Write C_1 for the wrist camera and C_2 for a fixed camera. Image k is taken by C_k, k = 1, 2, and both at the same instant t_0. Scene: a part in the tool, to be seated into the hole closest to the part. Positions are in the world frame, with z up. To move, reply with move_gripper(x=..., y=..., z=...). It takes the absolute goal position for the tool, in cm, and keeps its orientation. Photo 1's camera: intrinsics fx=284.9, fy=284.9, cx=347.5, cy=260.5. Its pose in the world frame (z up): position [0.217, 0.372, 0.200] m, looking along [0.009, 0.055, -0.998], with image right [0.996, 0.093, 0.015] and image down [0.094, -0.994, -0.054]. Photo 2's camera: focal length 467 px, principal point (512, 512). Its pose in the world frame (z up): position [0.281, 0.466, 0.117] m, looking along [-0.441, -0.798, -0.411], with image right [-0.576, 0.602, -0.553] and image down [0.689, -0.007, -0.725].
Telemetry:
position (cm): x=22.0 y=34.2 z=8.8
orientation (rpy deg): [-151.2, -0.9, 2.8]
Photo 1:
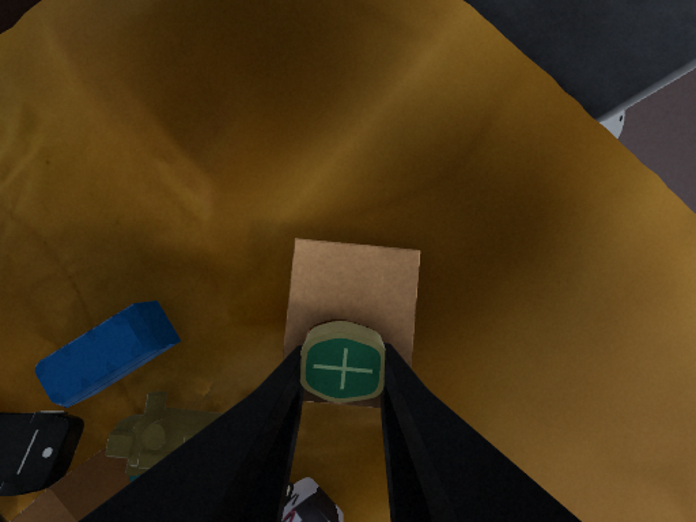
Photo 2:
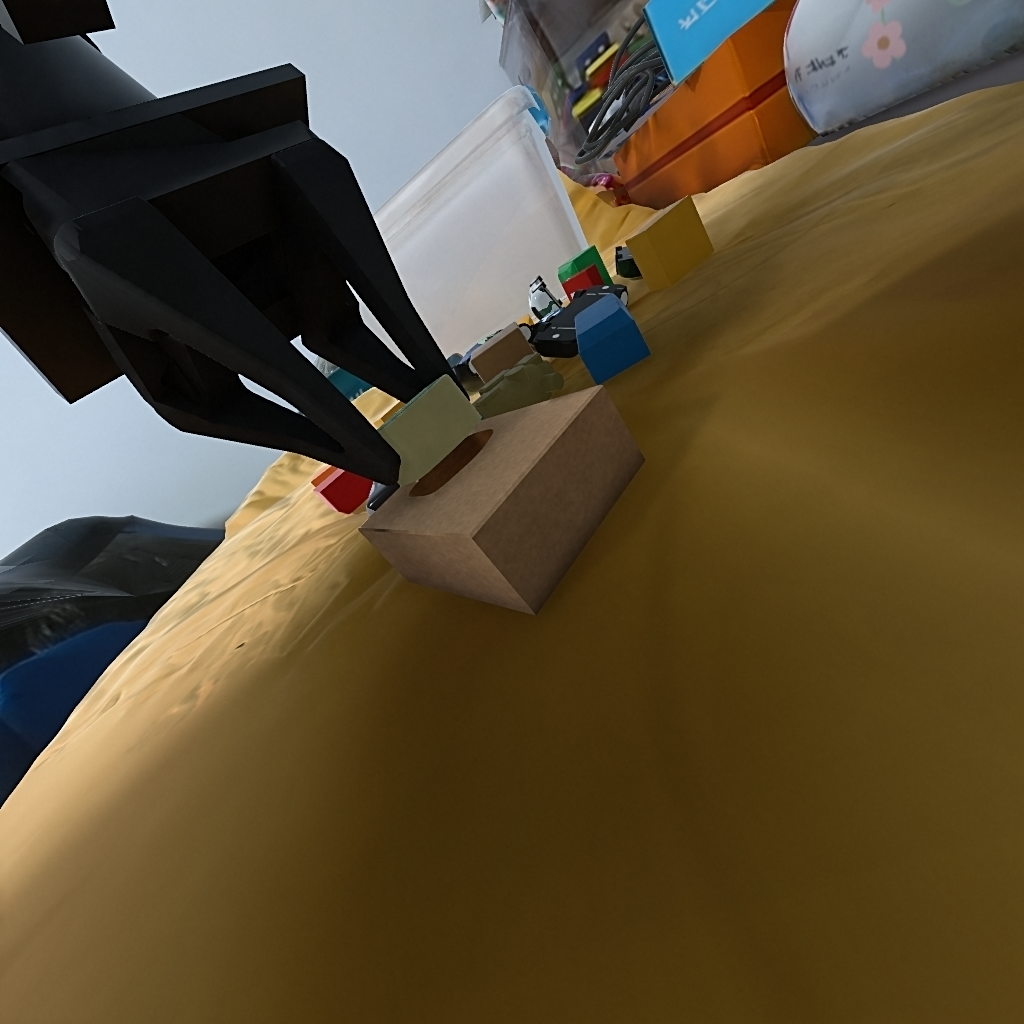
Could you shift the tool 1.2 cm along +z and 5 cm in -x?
move_gripper(x=17.0, y=34.2, z=10.0)

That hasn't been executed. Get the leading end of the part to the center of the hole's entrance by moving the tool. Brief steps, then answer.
Now at x=22.0 y=34.2 z=8.8
Move by x=-0.1 y=-0.1 z=-0.5
x: 22.0 - 0.1 = 21.9
y: 34.2 - 0.1 = 34.1
z: 8.8 - 0.5 = 8.3
Final answer: move_gripper(x=21.9, y=34.1, z=8.3)
